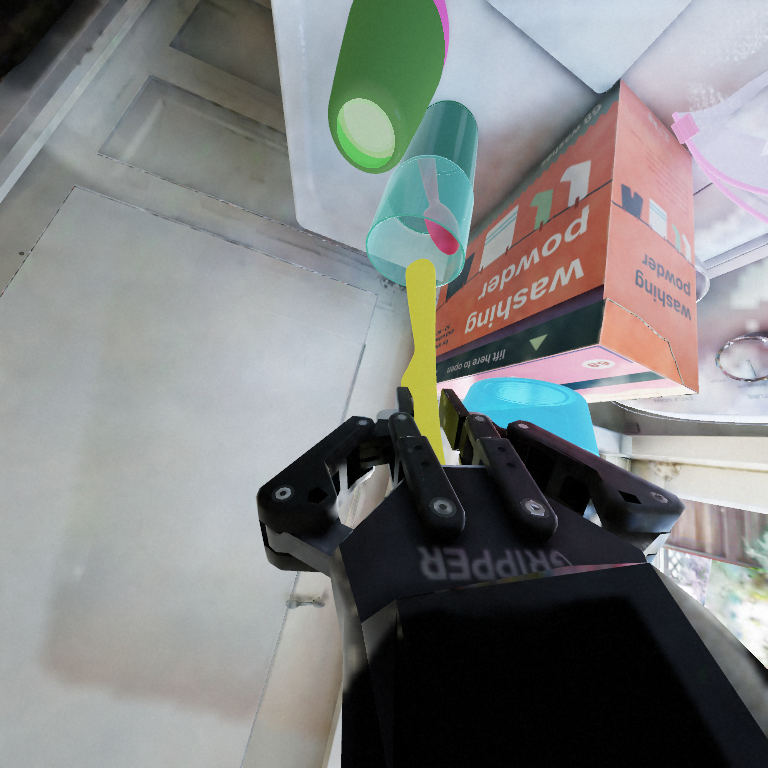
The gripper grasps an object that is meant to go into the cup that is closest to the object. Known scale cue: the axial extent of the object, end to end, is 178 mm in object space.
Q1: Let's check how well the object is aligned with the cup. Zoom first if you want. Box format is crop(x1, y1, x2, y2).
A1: crop(280, 160, 500, 380)
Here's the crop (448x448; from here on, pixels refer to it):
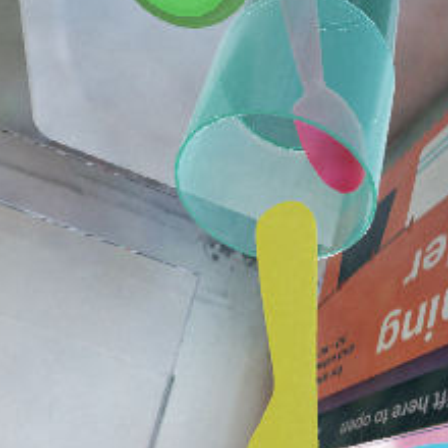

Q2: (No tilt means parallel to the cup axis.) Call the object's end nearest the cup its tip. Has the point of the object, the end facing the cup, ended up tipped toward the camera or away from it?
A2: Away from it

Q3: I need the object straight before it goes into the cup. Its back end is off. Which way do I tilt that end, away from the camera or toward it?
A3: Away from the camera.

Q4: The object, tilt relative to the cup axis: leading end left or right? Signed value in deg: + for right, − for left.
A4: -11

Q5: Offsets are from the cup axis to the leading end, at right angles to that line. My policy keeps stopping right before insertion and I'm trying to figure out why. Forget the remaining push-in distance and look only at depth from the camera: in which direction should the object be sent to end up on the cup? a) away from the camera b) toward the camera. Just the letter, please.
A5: a

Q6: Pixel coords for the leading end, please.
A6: x=288, y=202

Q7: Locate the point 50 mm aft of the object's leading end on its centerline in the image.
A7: x=291, y=295

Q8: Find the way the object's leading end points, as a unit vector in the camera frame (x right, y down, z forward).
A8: [0.04, -0.91, 0.41]

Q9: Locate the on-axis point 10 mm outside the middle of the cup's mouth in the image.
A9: x=267, y=217

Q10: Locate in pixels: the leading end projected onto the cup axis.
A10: x=271, y=202

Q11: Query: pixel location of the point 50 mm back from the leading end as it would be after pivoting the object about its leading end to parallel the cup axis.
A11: x=262, y=305

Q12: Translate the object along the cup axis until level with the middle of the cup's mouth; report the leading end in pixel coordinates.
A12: x=289, y=198
